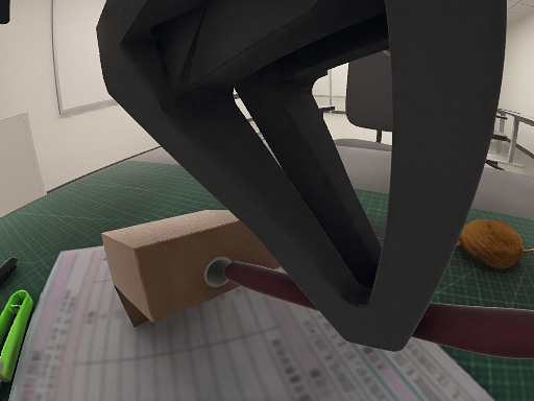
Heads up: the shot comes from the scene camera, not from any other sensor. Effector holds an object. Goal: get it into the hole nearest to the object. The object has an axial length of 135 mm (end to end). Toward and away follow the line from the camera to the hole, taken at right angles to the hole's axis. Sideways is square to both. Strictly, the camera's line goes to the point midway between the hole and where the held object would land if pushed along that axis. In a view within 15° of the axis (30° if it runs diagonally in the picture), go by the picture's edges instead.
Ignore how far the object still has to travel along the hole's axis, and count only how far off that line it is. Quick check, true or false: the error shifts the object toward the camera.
False

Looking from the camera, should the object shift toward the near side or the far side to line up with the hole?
Near side

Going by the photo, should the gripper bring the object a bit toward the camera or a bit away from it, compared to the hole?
A bit toward the camera, 1.8 mm.

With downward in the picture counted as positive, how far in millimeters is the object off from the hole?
-1.8 mm

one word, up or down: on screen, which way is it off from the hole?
up

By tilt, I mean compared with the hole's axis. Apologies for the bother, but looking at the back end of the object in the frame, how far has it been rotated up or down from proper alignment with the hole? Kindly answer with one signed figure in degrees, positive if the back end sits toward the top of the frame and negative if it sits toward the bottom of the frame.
-2°
